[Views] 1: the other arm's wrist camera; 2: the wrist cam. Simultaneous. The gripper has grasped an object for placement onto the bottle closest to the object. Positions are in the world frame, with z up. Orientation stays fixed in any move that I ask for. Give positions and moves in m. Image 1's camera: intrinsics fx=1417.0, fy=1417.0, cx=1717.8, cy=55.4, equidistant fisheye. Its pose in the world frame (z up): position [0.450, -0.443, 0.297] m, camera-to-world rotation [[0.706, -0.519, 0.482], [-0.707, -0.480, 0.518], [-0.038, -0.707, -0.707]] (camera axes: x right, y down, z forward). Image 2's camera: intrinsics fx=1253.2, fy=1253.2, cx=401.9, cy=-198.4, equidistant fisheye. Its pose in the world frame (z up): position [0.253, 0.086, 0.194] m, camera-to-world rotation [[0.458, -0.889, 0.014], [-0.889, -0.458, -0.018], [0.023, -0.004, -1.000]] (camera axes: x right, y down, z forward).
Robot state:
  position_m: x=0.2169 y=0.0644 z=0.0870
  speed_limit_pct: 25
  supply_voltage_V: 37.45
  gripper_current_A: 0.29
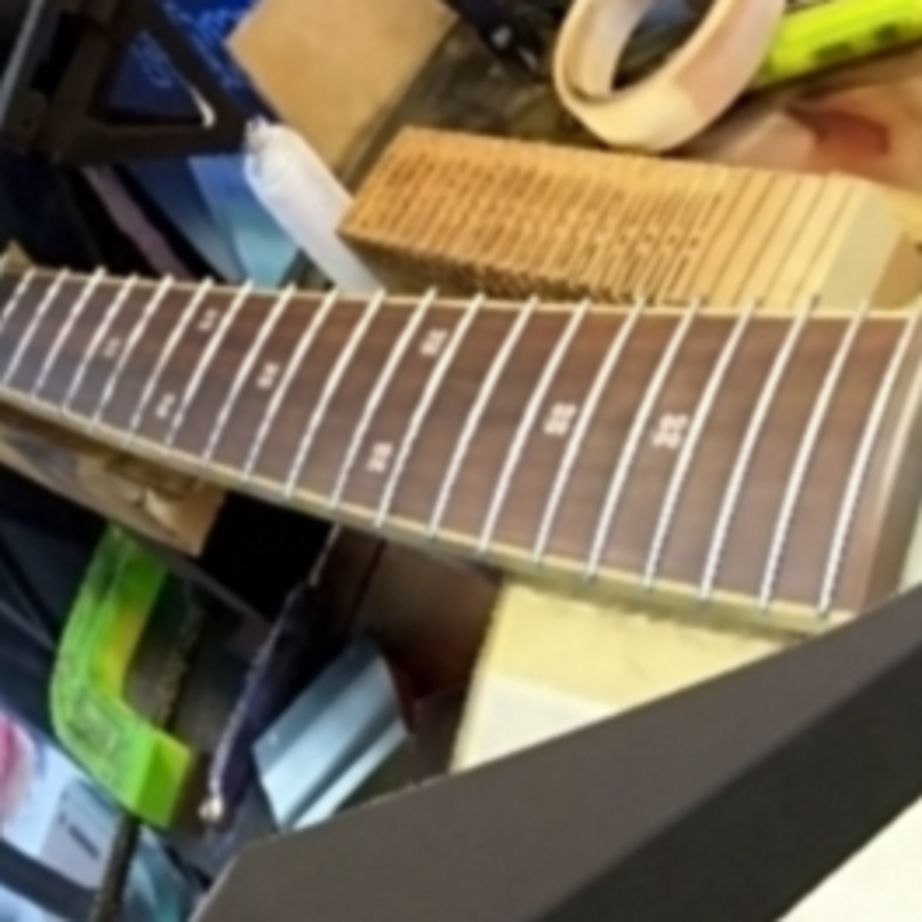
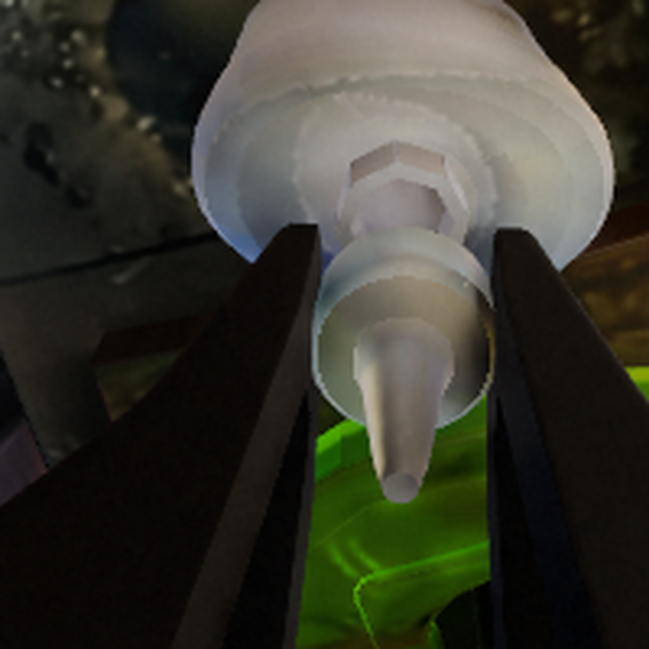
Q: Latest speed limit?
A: 25%
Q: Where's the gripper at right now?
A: x=0.2169 y=0.0644 z=0.0870
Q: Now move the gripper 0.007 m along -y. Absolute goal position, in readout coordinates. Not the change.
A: x=0.2169 y=0.0574 z=0.0870
